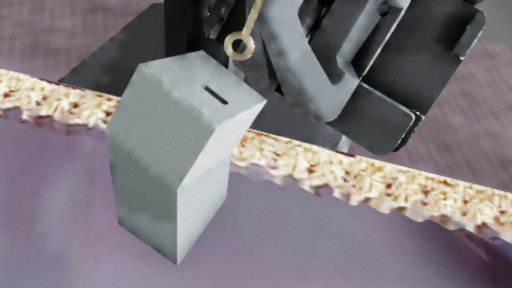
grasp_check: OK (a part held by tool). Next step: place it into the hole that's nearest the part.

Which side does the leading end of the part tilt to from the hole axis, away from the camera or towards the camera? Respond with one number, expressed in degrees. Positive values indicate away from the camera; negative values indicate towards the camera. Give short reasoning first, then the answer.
If it were straight, the part would be seen about 71° from end-on
It's seen about 67° from end-on
Its rear end leans 71 - 67 = 4° towards the camera, so its leading end points away from the camera
So: +4

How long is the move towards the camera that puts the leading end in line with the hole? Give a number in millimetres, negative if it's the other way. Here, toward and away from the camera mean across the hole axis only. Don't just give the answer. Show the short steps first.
Leading end at (233, 59), hole at (214, 94)
Gap along the axis ≈ 13.8 mm
Pushed straight in, it lands at (209, 98)
Its miss has a component of 5.9 px towards the camera
Scale that way ≈ 1.34 px/mm
Offset = 5.9 / 1.34 = 4.4 mm
So: -4.4

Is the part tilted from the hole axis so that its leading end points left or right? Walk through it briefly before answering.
Leading end at (233, 59)
10 mm back along its center line: (247, 27)
If it were straight, that would be at (251, 28)
The difference has a component of 3.7 px left
At about 3.76 px/mm, that's 3.7 / 3.76 = 1.0 mm
Its rear end leans asin(1.0 / 10) = 6° that way, so its leading end points right
So: right

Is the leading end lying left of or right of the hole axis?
left

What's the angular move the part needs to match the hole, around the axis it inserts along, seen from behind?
23 degrees clockwise
